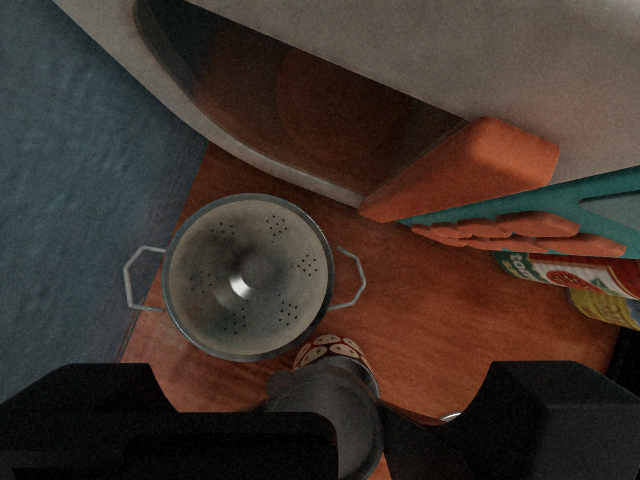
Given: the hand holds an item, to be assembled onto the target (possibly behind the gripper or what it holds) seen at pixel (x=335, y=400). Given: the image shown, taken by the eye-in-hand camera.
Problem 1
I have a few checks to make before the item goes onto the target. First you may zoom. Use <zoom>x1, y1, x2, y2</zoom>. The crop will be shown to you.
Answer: <zoom>200, 240, 430, 470</zoom>
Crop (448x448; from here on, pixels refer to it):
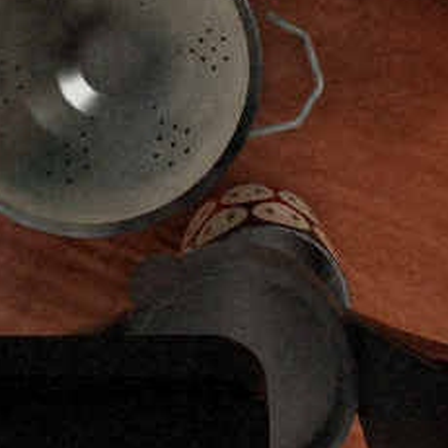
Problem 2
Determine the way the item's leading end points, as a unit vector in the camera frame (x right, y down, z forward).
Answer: [0.02, -0.02, 1.00]
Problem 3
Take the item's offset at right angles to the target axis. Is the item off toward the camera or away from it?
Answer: toward
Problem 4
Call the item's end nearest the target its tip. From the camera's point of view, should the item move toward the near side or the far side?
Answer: Toward the far side.
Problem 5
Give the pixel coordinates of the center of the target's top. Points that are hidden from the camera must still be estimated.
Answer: (263, 313)
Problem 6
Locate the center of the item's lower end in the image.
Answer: (236, 353)
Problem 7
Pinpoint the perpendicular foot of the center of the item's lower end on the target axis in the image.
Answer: (272, 373)
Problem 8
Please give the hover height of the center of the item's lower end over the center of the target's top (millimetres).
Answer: 22.4
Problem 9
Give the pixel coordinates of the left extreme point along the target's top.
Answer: (172, 328)
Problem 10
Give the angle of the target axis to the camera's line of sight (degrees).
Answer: 39
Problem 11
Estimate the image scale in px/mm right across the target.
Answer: 2.9
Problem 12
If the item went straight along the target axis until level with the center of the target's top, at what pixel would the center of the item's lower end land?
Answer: (232, 296)
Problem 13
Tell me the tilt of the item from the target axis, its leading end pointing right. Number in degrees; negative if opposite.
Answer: +4
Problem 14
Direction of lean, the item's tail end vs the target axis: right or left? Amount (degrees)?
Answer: 4° left
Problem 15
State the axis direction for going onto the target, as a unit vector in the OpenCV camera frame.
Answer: [-0.05, 0.00, 1.00]
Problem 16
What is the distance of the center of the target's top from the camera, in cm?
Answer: 17.8 cm
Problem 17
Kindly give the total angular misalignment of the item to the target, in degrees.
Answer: 4
